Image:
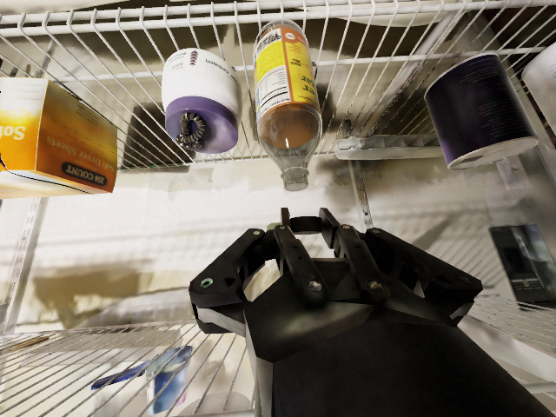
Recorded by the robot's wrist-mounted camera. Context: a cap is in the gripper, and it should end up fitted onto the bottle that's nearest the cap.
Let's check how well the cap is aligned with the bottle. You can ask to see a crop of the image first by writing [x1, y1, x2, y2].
[260, 150, 360, 250]
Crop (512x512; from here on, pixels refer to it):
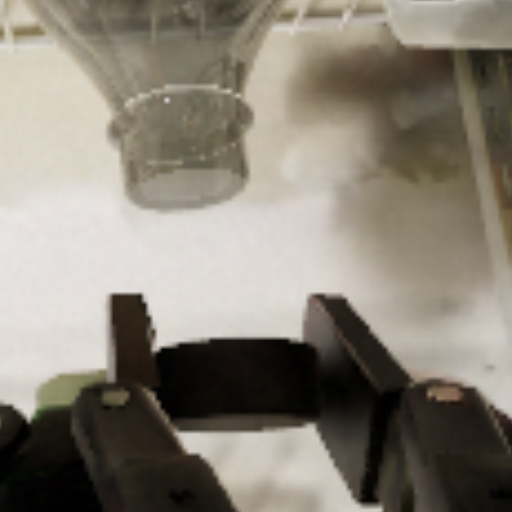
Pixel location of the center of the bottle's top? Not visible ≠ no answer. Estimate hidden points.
(186, 192)
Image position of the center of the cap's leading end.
(232, 353)
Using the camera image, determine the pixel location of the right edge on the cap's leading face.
(318, 350)
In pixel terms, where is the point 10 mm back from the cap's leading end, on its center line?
(235, 409)
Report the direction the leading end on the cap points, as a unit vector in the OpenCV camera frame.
[-0.01, -0.97, 0.25]
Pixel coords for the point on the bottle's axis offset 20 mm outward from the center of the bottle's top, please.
(196, 291)
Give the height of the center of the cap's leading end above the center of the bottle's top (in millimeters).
33.3 mm
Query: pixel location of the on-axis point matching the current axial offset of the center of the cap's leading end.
(203, 360)
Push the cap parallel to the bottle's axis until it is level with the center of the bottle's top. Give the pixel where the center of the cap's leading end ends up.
(213, 181)
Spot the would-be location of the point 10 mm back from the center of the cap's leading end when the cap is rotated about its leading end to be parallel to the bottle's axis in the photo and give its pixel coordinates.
(238, 409)
